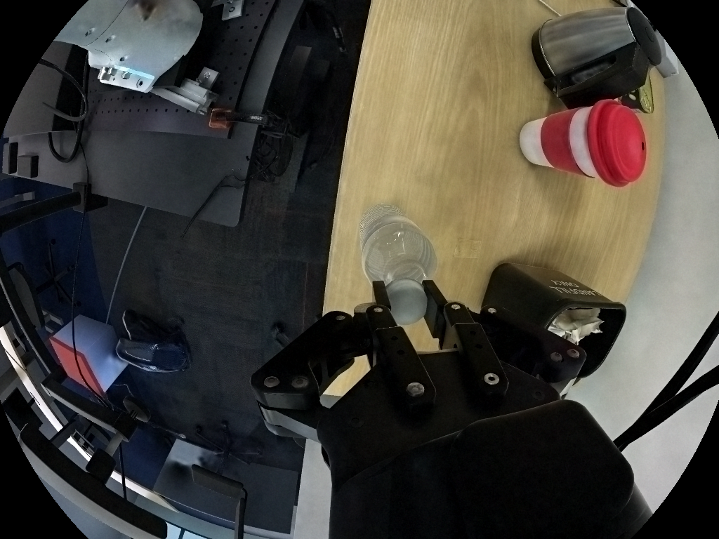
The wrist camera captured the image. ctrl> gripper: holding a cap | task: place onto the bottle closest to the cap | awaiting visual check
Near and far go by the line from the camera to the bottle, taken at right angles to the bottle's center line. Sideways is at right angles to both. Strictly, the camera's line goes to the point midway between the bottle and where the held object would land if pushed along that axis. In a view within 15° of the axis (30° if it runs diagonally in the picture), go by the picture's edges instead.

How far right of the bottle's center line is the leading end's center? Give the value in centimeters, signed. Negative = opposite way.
-0.7

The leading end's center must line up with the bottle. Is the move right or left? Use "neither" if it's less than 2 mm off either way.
Right

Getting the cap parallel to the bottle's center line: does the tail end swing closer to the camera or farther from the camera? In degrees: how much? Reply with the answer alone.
0 deg

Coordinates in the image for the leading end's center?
x=403, y=298

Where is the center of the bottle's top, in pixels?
x=408, y=281

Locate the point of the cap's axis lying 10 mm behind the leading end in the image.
x=406, y=305

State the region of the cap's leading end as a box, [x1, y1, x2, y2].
[381, 277, 425, 317]

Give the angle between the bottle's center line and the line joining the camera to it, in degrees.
27

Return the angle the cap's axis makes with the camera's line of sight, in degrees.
30

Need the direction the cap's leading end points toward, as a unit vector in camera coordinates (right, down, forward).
[-0.02, -0.37, 0.93]

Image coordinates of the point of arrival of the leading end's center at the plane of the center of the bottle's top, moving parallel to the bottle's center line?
x=399, y=285

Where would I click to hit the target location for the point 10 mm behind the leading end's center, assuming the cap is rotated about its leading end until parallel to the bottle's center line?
x=406, y=305
